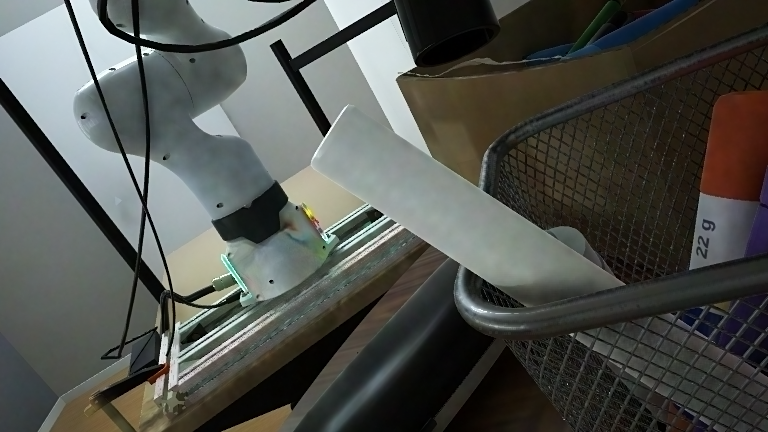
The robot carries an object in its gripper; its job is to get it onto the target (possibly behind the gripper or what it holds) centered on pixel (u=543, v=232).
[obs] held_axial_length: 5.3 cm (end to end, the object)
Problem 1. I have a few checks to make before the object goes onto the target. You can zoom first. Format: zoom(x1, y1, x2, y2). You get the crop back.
zoom(310, 0, 710, 400)
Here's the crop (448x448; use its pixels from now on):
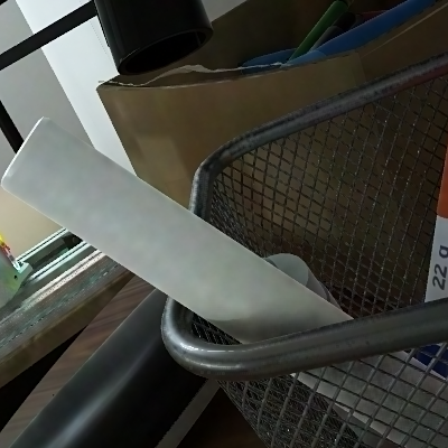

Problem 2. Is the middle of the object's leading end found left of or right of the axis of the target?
left

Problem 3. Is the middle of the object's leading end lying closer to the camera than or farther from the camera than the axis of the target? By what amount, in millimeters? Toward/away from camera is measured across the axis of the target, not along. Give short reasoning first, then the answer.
Lower end at (165, 53), target at (261, 260)
Gap along the axis ≈ 45.5 mm
Pushed straight on, it lands at (253, 255)
Its miss has a component of 7.6 px farther from the camera
Scale that way ≈ 2.34 px/mm
Offset = 7.6 / 2.34 = 3.2 mm
Final answer: farther, 3.2 mm

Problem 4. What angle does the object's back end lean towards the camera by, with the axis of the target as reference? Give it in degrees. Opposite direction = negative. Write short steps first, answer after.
If it were straight, the object would be seen about 82° from end-on
It's seen about 106° from end-on
Its back end leans 106 - 82 = 24° farther from the camera, so its lower end points closer to the camera
Final answer: -24

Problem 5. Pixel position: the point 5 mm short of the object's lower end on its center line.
(156, 28)

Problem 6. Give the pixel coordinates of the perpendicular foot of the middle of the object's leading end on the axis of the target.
(171, 53)
